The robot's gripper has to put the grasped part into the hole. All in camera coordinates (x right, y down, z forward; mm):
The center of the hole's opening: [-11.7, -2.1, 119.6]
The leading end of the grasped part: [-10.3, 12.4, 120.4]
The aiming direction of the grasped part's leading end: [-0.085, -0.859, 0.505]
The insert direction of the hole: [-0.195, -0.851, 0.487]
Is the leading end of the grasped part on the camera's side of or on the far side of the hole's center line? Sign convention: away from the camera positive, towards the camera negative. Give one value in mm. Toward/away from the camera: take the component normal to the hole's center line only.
8

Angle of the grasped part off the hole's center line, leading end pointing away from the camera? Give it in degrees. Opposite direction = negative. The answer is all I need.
1

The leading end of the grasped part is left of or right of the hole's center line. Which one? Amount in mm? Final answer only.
Left, 1 mm

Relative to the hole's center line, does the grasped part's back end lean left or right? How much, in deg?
Left, 6 deg
